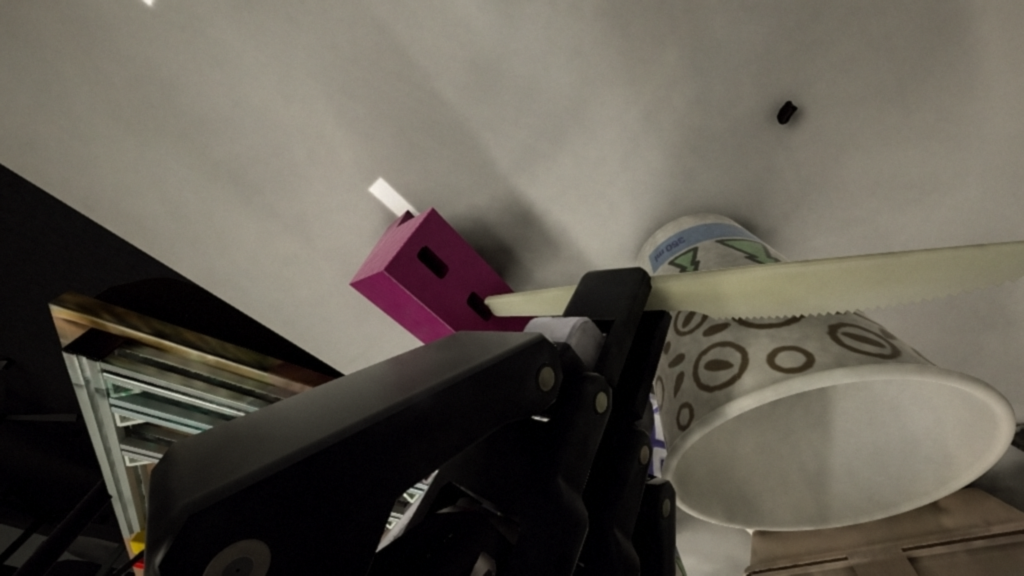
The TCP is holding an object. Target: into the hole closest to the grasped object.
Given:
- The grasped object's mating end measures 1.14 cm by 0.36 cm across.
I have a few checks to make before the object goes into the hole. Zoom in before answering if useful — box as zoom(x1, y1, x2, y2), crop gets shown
zoom(450, 250, 560, 360)
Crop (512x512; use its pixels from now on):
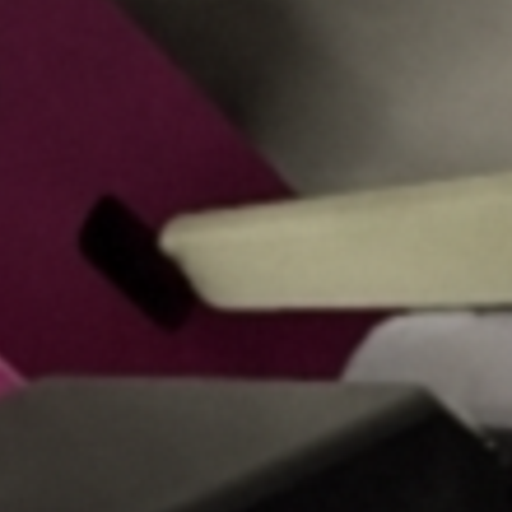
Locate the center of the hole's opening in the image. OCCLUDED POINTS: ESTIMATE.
[140, 264]
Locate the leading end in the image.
[187, 263]
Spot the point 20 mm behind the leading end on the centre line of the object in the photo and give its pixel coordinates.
[335, 253]
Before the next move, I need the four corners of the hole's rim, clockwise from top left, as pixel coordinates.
[105, 185], [206, 283], [175, 342], [70, 244]
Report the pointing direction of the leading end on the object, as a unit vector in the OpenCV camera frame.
[-0.69, 0.08, 0.72]
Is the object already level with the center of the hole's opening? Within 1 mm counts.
Yes
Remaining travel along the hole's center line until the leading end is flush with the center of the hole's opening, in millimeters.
0.3 mm
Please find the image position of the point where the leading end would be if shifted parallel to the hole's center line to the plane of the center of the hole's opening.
[185, 263]
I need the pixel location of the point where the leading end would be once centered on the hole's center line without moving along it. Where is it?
[142, 264]
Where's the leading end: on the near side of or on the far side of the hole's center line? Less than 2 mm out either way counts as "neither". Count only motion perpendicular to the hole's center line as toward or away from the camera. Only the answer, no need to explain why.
Far side
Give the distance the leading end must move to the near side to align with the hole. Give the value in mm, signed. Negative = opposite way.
+5.4
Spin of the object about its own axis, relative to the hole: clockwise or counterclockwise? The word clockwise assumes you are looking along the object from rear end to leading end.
Clockwise
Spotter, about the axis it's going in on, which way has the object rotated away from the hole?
Clockwise
